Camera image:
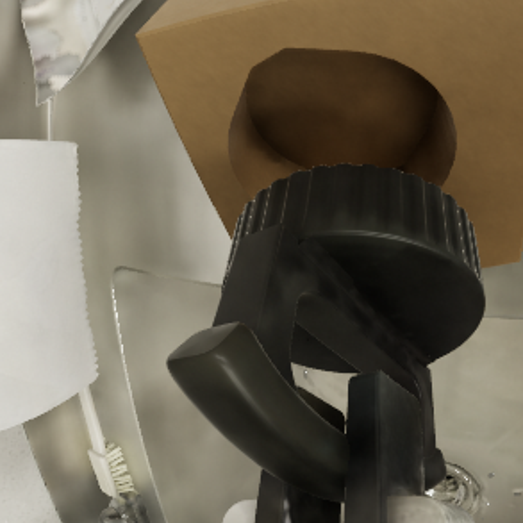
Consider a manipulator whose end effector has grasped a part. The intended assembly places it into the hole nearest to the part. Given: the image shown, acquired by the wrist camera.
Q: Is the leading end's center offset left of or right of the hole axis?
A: Right
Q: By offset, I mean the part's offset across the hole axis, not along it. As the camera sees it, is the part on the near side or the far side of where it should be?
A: the far side
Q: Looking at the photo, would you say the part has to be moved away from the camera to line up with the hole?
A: No
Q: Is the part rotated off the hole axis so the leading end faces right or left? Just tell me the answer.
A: Right
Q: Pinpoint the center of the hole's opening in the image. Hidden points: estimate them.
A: (343, 155)
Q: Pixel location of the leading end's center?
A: (354, 256)
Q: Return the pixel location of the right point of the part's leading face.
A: (474, 257)
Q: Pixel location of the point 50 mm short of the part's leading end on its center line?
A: (345, 426)
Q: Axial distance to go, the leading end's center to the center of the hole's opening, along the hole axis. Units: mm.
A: 29.0 mm
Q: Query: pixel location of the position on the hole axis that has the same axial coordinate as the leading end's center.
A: (344, 224)
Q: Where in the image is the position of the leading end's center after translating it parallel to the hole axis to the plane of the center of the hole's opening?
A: (352, 187)
